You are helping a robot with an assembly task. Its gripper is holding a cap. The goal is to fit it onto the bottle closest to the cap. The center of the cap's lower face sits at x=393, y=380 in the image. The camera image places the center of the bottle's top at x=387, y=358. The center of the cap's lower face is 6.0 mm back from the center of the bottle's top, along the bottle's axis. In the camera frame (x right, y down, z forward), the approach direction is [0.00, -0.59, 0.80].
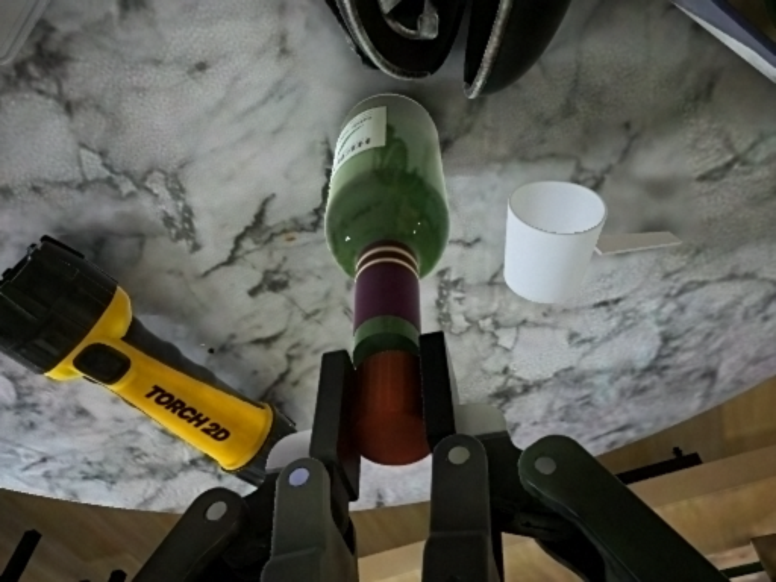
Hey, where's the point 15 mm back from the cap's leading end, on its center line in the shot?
x=394, y=420

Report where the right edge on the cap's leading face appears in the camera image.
x=435, y=379

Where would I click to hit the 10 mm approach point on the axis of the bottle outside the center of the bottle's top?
x=386, y=382

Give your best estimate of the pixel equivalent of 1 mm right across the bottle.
3.4

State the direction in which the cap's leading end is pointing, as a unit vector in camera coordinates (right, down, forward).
[0.00, -0.61, 0.80]

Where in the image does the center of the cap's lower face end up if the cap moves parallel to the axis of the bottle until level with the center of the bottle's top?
x=393, y=365

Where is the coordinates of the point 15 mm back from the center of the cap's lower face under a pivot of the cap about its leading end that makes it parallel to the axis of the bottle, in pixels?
x=394, y=419

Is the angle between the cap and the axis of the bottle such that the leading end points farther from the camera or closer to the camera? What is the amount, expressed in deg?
1° closer

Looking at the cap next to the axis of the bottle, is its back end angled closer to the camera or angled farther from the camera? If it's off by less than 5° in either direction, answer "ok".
ok

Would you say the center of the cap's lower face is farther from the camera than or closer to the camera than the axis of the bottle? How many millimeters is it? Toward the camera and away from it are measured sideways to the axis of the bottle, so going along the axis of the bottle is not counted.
2.8 mm farther
